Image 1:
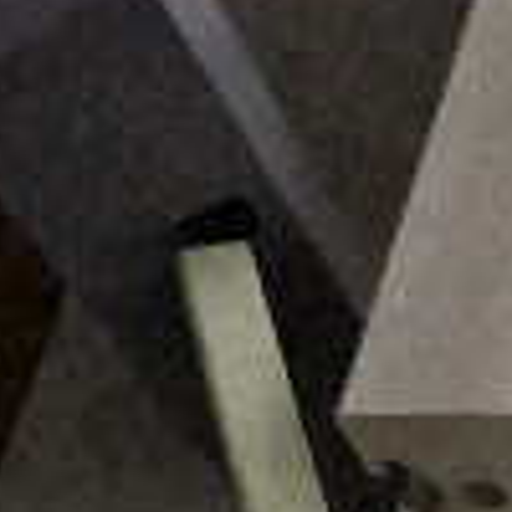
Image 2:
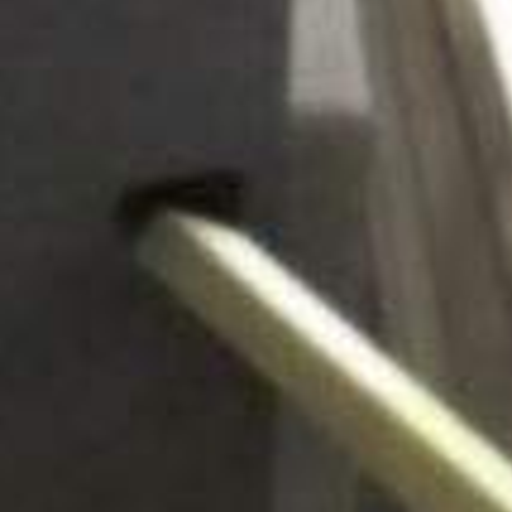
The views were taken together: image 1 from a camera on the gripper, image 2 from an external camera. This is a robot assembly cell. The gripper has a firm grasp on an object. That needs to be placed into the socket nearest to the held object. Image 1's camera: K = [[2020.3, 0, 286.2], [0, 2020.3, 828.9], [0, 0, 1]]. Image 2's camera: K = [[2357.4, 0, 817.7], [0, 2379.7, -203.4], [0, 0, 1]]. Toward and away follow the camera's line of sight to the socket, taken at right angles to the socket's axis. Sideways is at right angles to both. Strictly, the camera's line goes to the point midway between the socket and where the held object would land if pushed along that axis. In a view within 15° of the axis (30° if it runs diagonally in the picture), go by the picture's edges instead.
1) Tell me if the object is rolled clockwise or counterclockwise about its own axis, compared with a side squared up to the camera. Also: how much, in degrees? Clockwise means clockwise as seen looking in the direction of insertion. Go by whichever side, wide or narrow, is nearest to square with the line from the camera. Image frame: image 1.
Clockwise, 13°
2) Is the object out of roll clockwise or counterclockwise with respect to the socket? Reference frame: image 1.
Clockwise
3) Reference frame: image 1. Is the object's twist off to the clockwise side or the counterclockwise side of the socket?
clockwise
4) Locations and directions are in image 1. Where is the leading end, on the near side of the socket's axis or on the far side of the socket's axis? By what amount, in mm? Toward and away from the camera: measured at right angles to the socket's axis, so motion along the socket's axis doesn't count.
Far side, 1 mm
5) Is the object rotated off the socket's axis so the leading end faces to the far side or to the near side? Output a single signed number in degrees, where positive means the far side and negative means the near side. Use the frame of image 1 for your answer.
-6
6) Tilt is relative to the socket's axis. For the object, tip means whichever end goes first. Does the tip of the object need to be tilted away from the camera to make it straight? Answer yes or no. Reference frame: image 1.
yes
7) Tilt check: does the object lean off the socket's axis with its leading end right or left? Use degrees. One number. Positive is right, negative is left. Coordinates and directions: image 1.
-1
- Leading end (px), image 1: [211, 254]
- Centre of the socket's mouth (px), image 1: [212, 232]
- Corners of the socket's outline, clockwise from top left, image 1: [157, 235], [241, 191], [266, 230], [183, 272]
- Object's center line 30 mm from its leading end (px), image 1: [273, 473]
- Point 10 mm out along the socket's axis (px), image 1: [228, 295]
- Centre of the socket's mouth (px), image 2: [179, 219]
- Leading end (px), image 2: [184, 241]
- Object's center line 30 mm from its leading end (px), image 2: [423, 452]
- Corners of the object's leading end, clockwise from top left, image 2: [154, 202], [241, 229], [214, 280], [126, 254]
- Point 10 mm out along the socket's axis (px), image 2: [253, 266]
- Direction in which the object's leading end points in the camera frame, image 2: [-0.67, -0.30, 0.68]
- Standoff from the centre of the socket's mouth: 2 mm
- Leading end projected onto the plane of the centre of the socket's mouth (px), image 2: [168, 231]
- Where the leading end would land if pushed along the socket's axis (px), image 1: [208, 240]
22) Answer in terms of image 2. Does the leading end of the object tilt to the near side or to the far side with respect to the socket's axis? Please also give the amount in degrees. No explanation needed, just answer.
Near side, 4°
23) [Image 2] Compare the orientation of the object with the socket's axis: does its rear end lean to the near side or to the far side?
Far side
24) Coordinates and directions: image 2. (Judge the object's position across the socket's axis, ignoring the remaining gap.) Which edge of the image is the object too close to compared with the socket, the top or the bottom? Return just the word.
bottom
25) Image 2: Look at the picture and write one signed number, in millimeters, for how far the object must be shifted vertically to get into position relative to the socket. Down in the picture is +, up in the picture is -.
-1 mm
